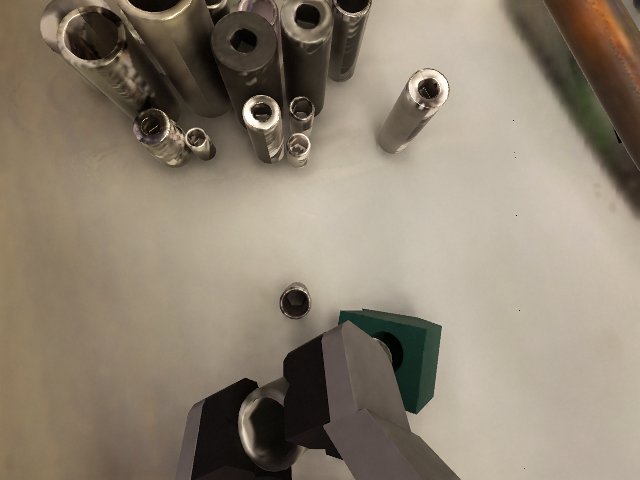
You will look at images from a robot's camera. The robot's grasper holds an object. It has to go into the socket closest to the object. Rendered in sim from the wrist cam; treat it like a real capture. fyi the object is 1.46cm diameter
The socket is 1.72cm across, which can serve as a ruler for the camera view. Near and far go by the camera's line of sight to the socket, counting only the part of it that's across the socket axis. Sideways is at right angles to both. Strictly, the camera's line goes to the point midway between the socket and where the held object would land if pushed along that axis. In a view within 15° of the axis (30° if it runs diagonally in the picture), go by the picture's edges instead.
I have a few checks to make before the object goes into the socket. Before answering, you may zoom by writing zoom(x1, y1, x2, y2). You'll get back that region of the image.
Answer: zoom(340, 290, 460, 410)
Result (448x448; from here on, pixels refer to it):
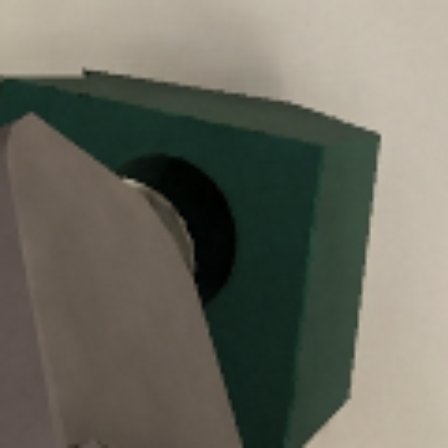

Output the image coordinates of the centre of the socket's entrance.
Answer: [161, 234]

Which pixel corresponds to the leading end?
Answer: [122, 255]

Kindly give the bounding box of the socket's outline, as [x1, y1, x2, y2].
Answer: [89, 154, 236, 315]

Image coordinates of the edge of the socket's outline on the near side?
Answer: [232, 210]

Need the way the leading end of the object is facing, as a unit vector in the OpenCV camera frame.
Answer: [0.44, 0.11, 0.89]

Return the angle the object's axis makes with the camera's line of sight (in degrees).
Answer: 22°

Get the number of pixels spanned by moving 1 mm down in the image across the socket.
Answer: 9.6

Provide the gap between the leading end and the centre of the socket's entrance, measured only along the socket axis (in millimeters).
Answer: 23.7 mm

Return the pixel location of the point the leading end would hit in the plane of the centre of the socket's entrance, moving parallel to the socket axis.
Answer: [199, 229]

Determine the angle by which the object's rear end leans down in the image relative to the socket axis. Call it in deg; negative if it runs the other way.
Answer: 5

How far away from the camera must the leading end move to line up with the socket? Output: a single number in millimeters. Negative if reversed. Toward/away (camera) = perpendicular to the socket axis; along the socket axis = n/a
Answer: 4.4

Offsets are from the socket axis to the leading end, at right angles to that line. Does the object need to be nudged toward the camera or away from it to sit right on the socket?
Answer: Away from it
